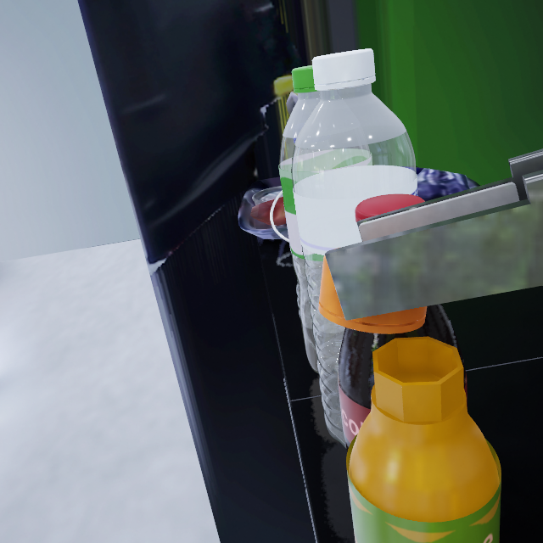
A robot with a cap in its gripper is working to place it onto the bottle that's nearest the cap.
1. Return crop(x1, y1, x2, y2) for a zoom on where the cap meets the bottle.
crop(230, 160, 500, 430)
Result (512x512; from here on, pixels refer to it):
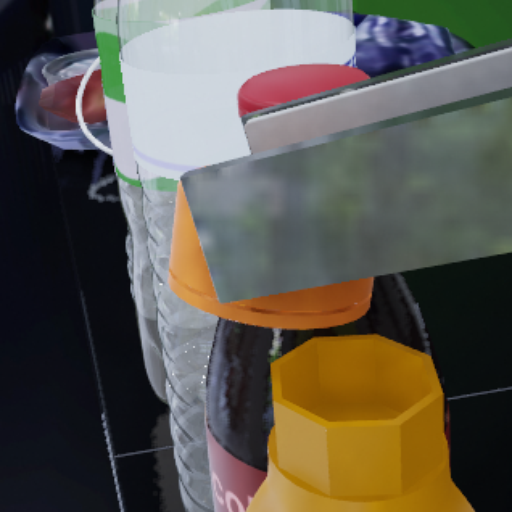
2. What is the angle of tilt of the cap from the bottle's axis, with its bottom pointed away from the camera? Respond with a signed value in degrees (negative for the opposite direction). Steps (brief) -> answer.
If it were straight, the cap would be seen about 61° from end-on
It's seen about 69° from end-on
Its back end leans 69 - 61 = 8° away from the camera, so its bottom points toward the camera
Answer: -8
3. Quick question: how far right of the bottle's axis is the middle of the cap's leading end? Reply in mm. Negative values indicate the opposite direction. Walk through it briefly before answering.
Bottom at (267, 291), bottle at (352, 377)
Gap along the axis ≈ 11.3 mm
Pushed straight on, it lands at (272, 350)
Its miss has a component of 78.9 px left
Scale that way ≈ 6.33 px/mm
Offset = 78.9 / 6.33 = 12.5 mm
Answer: -12.5
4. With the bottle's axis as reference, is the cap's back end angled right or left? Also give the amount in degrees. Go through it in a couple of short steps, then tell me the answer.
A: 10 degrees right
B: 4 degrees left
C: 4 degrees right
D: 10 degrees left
Bottom at (267, 291)
10 mm back along its center line: (274, 232)
If it were straight, that would be at (262, 235)
The difference has a component of 11.4 px right
At about 6.38 px/mm, that's 11.4 / 6.38 = 1.8 mm
Its back end leans asin(1.8 / 10) = 10° that way, so its bottom points left
Answer: A
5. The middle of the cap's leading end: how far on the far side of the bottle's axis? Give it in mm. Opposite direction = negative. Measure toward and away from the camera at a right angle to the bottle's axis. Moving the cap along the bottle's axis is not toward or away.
8.8
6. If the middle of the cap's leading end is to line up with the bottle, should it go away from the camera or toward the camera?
Toward
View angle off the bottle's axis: 56 degrees
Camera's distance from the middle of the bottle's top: 16.4 cm
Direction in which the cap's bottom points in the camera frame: [-0.06, 0.95, 0.29]
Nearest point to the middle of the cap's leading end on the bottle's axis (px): (350, 315)
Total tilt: 13 degrees
